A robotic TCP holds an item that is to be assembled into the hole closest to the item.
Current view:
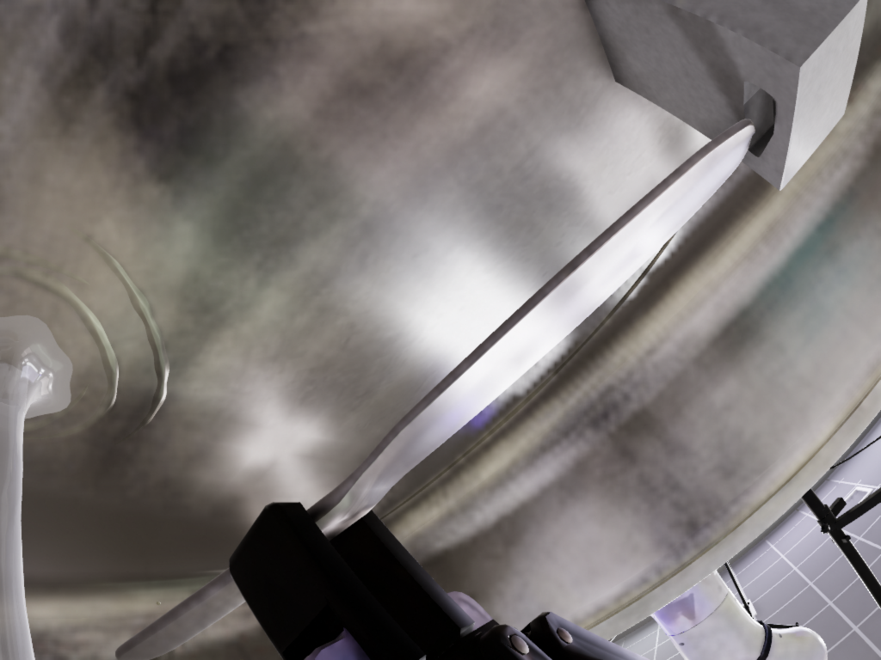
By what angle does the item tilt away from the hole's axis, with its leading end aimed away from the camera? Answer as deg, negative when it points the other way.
5
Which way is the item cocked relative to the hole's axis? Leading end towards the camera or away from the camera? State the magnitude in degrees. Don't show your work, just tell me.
away, 5°
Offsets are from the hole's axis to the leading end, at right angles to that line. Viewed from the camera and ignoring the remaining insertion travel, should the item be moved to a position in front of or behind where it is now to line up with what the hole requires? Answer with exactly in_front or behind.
in_front
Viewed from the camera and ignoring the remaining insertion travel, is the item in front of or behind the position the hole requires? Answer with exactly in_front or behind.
behind
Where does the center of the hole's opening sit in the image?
(758, 124)
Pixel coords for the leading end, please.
(753, 129)
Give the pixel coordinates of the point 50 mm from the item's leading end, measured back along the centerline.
(572, 310)
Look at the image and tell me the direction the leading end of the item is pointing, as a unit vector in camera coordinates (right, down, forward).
[0.72, -0.67, -0.16]
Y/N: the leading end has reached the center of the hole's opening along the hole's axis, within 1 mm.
yes
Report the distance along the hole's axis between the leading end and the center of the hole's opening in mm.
0.4 mm
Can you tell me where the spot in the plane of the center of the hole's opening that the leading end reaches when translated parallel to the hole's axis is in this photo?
(754, 128)
